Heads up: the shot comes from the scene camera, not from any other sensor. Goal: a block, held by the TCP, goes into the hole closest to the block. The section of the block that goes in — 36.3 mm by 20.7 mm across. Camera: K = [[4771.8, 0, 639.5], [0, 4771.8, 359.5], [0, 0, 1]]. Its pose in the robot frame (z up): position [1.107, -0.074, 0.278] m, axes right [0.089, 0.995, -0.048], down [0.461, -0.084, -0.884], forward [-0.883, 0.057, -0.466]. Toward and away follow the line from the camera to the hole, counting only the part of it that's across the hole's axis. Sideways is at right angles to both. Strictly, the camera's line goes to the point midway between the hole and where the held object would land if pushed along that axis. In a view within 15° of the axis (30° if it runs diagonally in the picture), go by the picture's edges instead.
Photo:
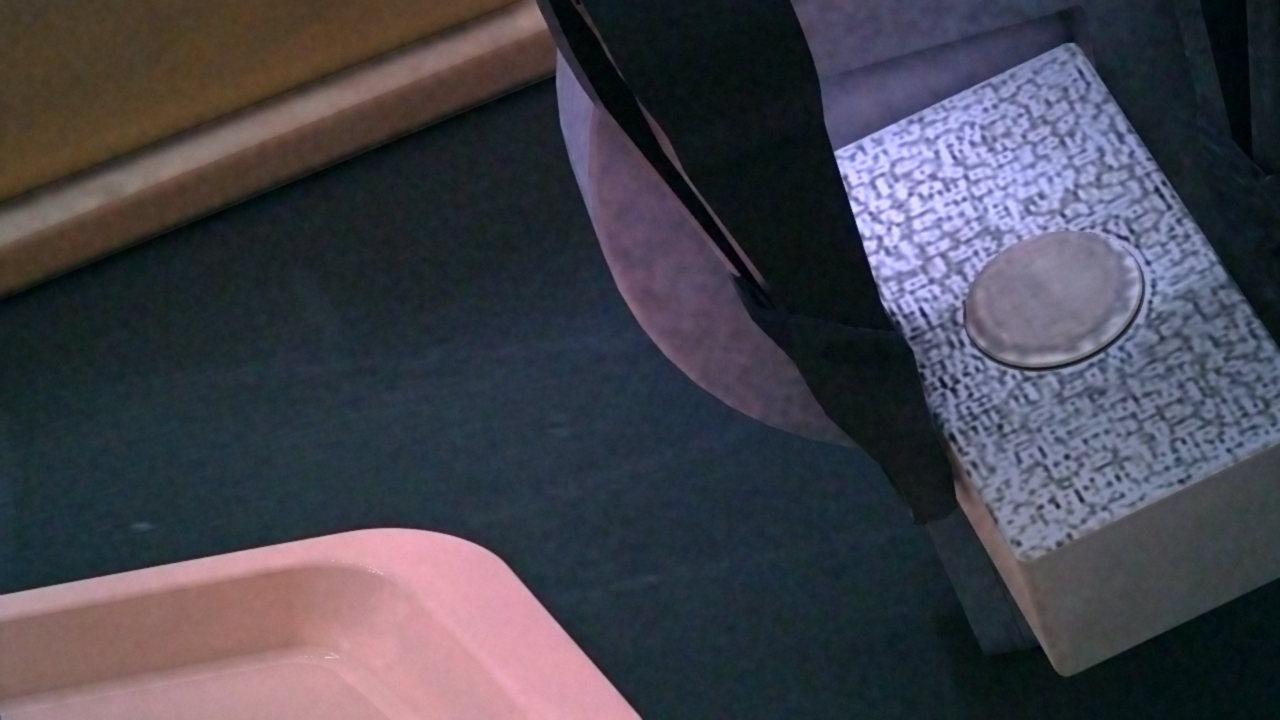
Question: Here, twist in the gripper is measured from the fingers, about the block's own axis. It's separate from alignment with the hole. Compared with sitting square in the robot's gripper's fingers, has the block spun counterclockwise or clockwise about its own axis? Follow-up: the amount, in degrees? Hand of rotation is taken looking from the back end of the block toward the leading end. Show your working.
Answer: Across its leading end, its midline runs from (812, 229) to (1093, 97)
Square in the fingers, that would run from (808, 214) to (1096, 112)
So it's rolled about 8° counterclockwise
=> counterclockwise, 8°
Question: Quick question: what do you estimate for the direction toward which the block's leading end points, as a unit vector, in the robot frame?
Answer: [-0.94, -0.22, 0.24]
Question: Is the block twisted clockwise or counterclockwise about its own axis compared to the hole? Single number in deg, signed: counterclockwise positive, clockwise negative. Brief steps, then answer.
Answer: Across its leading end, its midline runs from (812, 229) to (1093, 97)
Matched to the hole, that would run from (808, 214) to (1096, 112)
So it's rolled about 8° counterclockwise
=> 8
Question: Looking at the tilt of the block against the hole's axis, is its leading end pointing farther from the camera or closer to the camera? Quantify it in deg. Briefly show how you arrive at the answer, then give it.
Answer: If it were straight, the block would be seen about 28° from end-on
It's seen about 45° from end-on
Its back end leans 45 - 28 = 17° farther from the camera, so its leading end points closer to the camera
=> closer, 17°
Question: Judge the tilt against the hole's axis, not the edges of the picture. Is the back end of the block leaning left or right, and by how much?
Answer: Right, 2°
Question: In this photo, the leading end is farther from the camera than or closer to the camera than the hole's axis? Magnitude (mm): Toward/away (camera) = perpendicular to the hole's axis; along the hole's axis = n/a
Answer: closer, 0.5 mm
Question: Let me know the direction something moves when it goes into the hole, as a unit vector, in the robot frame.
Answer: [-1.00, -0.08, 0.00]
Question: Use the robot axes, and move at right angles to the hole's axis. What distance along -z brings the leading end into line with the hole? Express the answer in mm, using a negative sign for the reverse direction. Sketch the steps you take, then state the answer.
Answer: Move right ≈ -0.1 mm, along [-0.07, 0.91, 0.41]
Move farther from the camera ≈ 0.5 mm, along [-0.03, 0.41, -0.91]
z: -0.1 × 0.41 + 0.5 × -0.91 = -0.5 mm
=> 0.5
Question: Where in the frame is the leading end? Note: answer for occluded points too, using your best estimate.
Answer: (952, 163)
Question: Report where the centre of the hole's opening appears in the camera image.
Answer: (939, 139)
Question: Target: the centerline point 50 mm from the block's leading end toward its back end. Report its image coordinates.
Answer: (1120, 438)
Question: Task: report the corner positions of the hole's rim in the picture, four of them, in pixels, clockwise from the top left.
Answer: (755, 94), (1083, 2), (1118, 183), (797, 273)
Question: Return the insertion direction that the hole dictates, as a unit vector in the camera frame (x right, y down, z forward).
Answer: [-0.16, -0.45, 0.88]
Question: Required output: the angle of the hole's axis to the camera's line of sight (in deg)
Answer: 28°
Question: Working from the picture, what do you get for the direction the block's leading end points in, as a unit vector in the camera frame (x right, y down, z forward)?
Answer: [-0.32, -0.63, 0.71]
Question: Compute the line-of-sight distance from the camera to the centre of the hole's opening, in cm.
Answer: 56.4 cm
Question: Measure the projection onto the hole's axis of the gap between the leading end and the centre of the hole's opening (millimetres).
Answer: 7.7 mm
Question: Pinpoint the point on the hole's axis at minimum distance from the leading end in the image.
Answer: (953, 166)
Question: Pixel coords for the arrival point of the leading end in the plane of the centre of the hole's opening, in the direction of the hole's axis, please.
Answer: (938, 135)
